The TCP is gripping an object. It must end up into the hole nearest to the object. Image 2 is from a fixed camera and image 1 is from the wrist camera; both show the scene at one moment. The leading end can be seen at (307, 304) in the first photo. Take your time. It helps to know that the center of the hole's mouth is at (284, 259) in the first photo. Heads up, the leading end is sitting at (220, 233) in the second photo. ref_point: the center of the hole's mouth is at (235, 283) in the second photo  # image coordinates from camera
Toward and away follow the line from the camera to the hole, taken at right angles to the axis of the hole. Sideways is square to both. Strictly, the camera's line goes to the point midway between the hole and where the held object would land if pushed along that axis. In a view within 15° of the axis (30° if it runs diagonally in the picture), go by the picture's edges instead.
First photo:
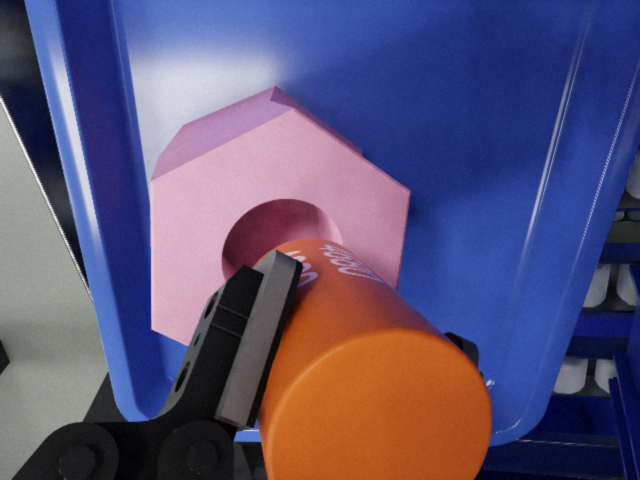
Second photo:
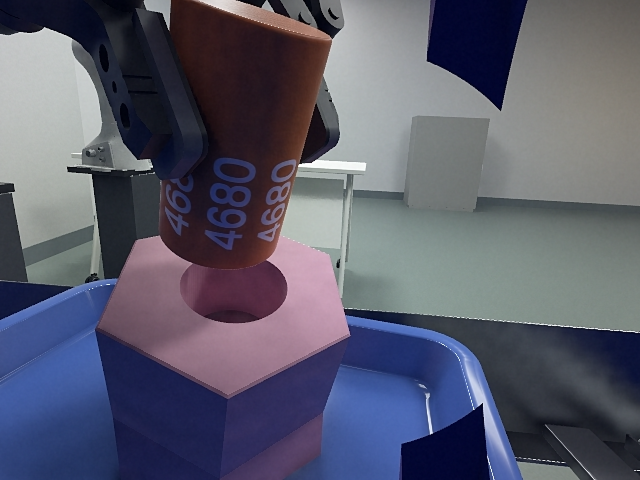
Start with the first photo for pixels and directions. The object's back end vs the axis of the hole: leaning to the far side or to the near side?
Near side

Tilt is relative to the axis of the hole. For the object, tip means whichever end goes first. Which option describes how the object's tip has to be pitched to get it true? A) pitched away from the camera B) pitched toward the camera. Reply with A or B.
B

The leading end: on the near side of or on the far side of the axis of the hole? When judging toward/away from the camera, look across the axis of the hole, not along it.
Far side

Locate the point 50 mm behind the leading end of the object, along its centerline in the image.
(348, 378)

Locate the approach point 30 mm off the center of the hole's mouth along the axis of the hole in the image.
(301, 291)

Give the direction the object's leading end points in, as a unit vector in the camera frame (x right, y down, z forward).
[-0.21, -0.22, 0.95]

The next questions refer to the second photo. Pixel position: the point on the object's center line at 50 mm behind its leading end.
(242, 103)

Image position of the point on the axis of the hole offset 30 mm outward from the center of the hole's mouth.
(241, 224)

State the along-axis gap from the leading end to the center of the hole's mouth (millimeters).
25.1 mm

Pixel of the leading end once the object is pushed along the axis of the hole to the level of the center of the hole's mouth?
(217, 282)

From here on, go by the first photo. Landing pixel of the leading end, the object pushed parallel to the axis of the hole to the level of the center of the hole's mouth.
(292, 275)
